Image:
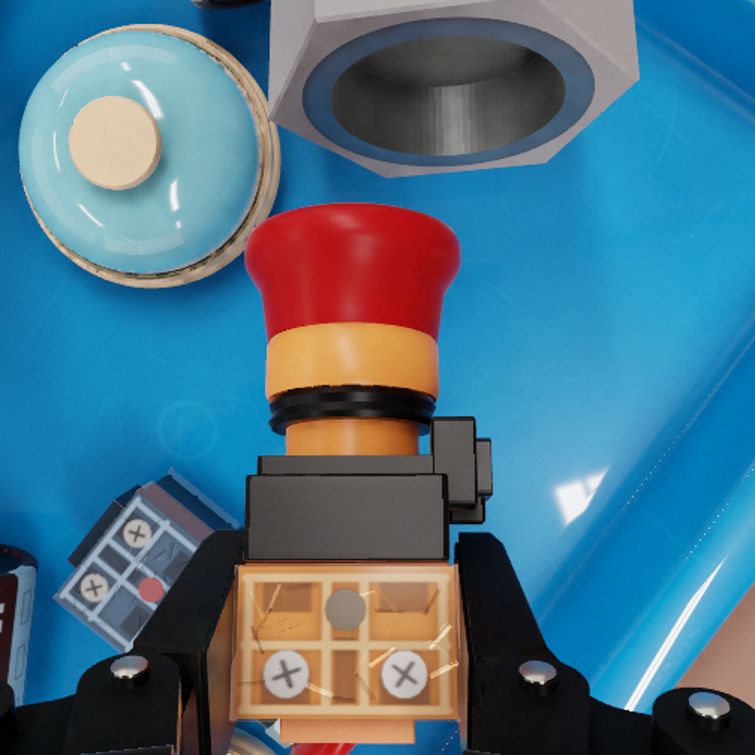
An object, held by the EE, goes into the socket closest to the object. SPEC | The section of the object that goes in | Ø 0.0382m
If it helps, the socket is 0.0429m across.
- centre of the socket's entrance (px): (446, 102)
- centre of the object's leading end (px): (353, 234)
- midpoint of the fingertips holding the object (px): (353, 591)
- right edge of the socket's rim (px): (564, 99)
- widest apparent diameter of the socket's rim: 236 px
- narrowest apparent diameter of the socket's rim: 119 px
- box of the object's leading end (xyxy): [250, 194, 455, 267]
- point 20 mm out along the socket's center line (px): (449, 203)
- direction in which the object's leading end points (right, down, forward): [0.00, -0.97, 0.25]
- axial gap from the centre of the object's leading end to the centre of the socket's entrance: 25 mm
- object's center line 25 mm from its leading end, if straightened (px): (353, 370)
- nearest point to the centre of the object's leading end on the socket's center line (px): (450, 230)
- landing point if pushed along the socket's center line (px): (353, 108)

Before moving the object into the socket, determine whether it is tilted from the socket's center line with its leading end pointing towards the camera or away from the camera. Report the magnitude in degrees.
1.3 degrees towards

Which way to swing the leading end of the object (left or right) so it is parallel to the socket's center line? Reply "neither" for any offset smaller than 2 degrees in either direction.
neither

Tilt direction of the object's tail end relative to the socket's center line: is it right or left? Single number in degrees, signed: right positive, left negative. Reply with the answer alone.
-0.3

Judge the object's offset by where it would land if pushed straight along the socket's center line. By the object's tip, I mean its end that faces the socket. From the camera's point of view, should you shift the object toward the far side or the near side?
The near side

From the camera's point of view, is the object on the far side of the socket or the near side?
The far side
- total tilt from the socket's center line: 1.4 degrees
